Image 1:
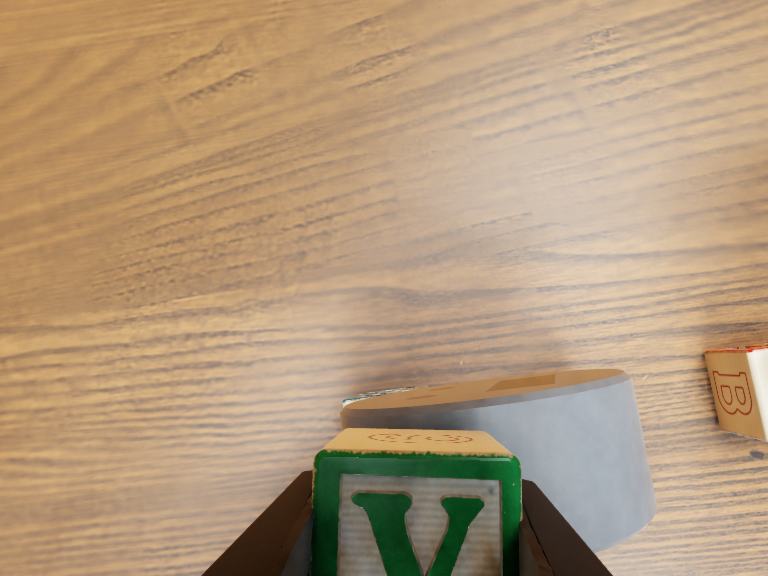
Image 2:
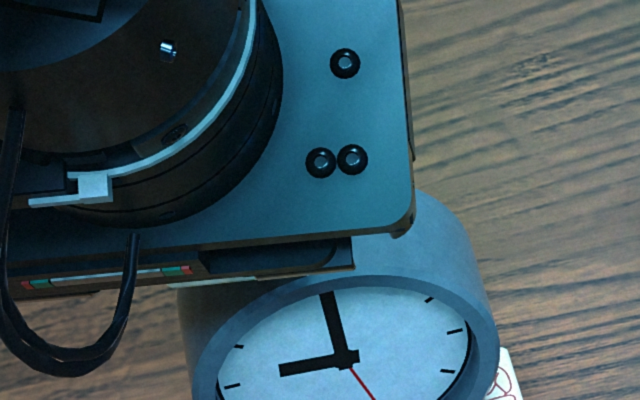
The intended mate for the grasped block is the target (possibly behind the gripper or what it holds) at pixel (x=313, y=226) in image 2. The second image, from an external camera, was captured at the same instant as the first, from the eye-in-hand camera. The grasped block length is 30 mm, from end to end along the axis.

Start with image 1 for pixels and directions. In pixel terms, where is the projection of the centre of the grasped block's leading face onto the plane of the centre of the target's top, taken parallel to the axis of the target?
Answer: (414, 502)

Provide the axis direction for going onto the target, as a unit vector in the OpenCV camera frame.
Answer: [0.06, 0.13, 0.99]

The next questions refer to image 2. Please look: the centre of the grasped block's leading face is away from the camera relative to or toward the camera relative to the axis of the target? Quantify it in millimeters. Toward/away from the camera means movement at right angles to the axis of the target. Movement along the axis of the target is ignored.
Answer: Toward, 1.3 mm

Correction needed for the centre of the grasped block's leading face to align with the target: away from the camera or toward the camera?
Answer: Away

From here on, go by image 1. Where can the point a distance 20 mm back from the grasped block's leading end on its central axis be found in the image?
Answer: (415, 540)

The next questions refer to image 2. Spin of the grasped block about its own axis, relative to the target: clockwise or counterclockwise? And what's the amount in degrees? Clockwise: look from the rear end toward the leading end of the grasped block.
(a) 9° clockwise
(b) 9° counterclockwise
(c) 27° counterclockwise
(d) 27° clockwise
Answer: a

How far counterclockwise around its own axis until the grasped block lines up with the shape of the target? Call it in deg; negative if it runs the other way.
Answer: 9

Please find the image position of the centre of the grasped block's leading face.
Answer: (230, 238)

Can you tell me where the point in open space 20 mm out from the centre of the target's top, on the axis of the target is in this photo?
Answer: (301, 167)

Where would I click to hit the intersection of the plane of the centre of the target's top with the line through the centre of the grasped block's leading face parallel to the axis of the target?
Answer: (232, 249)

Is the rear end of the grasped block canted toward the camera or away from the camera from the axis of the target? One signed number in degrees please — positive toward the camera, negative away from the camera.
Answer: -1

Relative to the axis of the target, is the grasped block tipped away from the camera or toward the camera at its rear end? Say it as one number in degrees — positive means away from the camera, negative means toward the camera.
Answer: 1

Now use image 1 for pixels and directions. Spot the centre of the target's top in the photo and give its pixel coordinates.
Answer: (513, 482)

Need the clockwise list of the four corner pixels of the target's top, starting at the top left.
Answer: (456, 405), (543, 393), (572, 562), (482, 573)

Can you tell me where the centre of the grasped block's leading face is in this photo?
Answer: (414, 508)

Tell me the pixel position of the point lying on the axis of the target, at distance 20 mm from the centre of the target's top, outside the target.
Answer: (535, 510)
